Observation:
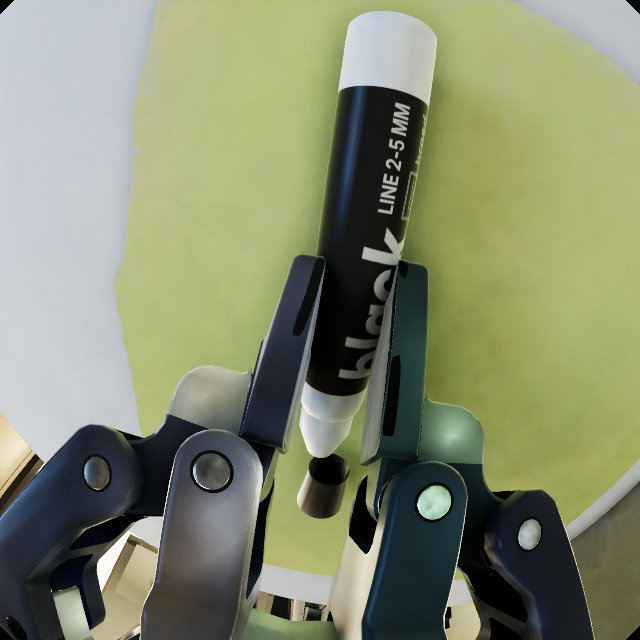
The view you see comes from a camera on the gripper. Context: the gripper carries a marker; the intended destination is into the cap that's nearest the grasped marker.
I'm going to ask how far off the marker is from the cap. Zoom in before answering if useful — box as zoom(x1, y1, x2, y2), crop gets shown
zoom(190, 300, 450, 560)
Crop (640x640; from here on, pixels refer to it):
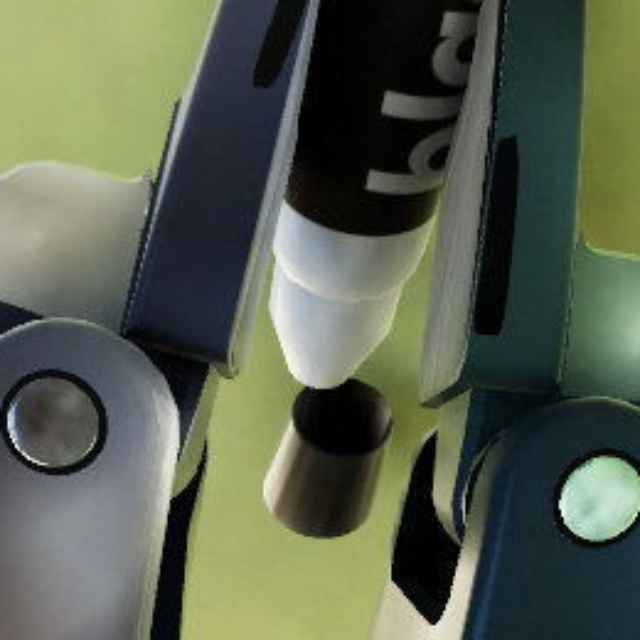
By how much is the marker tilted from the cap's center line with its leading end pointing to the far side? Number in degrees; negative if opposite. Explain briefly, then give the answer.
If it were straight, the marker would be seen about 40° from end-on
It's seen about 41° from end-on
Its back end leans 41 - 40 = 1° to the far side, so its leading end points to the near side
So: -1
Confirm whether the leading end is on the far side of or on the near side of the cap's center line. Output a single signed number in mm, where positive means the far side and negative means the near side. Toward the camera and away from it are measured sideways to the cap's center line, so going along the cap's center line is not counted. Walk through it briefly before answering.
Leading end at (319, 364), cap at (343, 415)
Gap along the axis ≈ 17.8 mm
Pushed straight in, it lands at (300, 440)
Its miss has a component of 34.7 px to the near side
Scale that way ≈ 5.45 px/mm
Offset = 34.7 / 5.45 = 6.4 mm
So: -6.4
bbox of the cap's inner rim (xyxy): [293, 377, 391, 456]
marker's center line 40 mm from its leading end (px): (377, 84)
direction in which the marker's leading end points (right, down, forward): [-0.14, 0.90, 0.42]
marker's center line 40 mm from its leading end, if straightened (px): (384, 90)
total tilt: 1 degree
